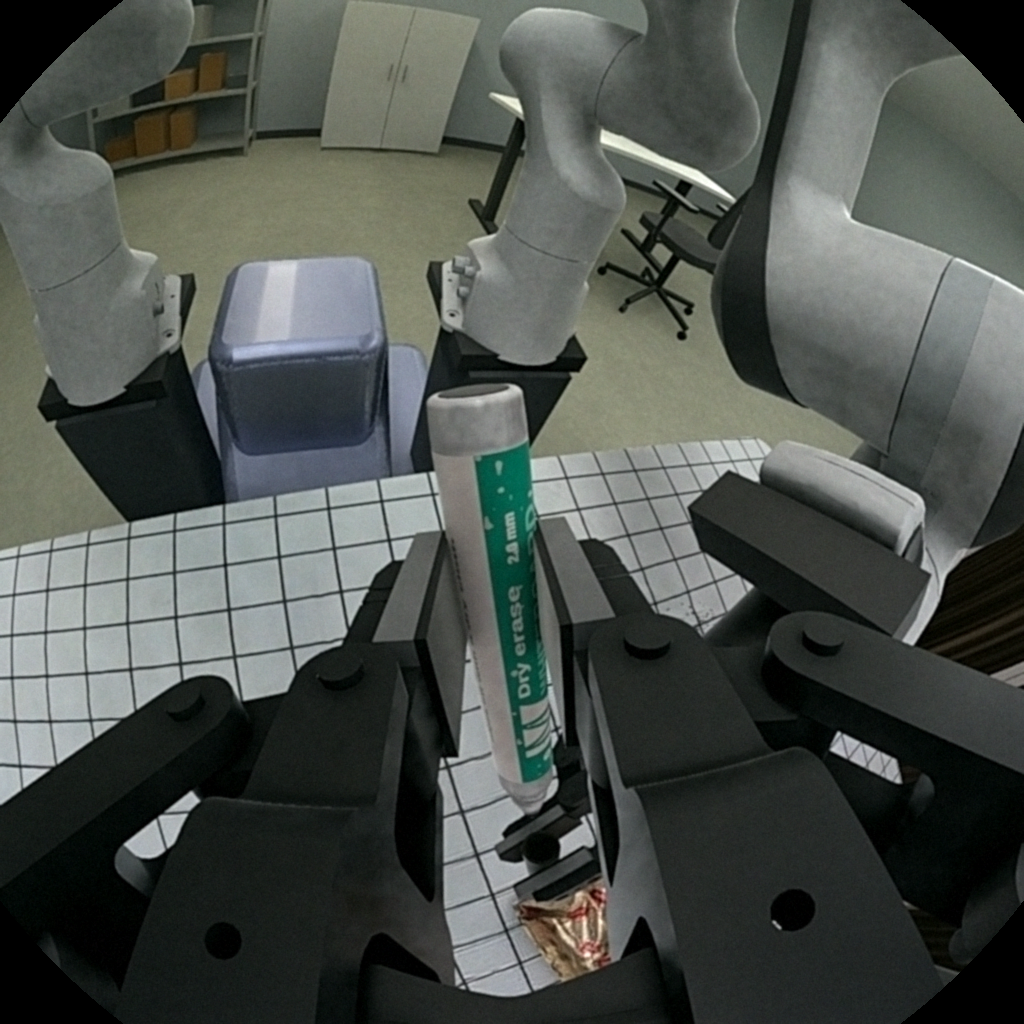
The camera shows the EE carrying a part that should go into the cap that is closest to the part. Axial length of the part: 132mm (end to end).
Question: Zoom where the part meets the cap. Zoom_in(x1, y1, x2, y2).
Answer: zoom_in(500, 750, 640, 890)
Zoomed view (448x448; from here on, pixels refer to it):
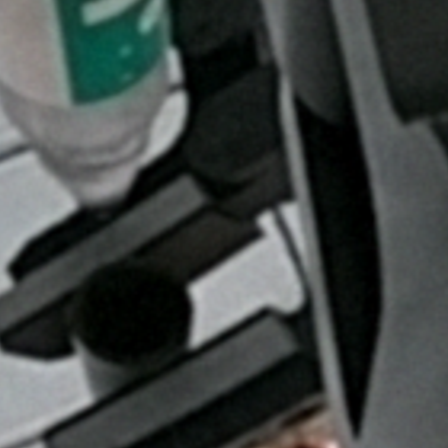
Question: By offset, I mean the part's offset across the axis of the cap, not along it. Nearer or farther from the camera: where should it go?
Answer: farther
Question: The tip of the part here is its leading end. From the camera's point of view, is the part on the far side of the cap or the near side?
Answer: The near side
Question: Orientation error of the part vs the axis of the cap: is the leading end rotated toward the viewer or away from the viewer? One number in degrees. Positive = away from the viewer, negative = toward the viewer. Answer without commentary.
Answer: -2
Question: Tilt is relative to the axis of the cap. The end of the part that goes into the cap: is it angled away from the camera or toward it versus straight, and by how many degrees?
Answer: Toward the camera, 2°
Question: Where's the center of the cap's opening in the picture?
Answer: (131, 310)
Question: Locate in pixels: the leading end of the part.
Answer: (102, 211)
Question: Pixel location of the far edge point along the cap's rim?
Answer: (127, 266)
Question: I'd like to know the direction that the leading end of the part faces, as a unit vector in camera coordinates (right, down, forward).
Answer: [0.10, 0.90, 0.41]
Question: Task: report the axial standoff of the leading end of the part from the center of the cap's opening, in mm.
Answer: 39.9 mm
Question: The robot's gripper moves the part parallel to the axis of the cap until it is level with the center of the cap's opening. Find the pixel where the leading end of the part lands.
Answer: (115, 328)
